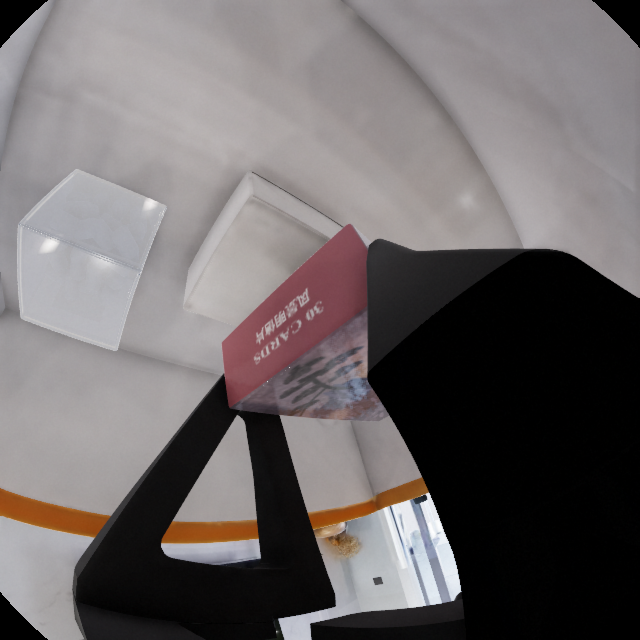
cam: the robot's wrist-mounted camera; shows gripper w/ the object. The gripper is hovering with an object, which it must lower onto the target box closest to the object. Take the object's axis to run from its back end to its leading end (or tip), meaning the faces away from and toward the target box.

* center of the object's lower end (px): (358, 331)
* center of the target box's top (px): (355, 321)
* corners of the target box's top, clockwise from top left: (252, 192), (461, 327), (397, 375), (180, 310)
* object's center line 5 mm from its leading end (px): (363, 342)
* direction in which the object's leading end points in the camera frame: [-0.27, -0.77, 0.58]
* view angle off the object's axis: 59°
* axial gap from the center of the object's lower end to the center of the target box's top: 21.7 mm
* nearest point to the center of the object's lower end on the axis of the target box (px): (370, 358)
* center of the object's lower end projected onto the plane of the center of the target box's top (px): (342, 290)
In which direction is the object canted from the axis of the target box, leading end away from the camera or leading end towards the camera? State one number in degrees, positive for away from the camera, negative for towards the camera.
-4
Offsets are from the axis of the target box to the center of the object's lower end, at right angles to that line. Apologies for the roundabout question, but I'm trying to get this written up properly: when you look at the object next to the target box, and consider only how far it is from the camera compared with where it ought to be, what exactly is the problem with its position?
It's too close to the camera
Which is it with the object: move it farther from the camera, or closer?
Move it farther from the camera, 22.8 mm.
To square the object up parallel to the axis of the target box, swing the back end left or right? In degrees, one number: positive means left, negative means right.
1
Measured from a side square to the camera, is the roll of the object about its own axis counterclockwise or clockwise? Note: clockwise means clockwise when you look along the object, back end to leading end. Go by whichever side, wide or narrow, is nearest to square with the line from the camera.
counterclockwise
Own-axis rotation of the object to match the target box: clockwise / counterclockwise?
counterclockwise
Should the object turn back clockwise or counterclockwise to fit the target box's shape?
counterclockwise
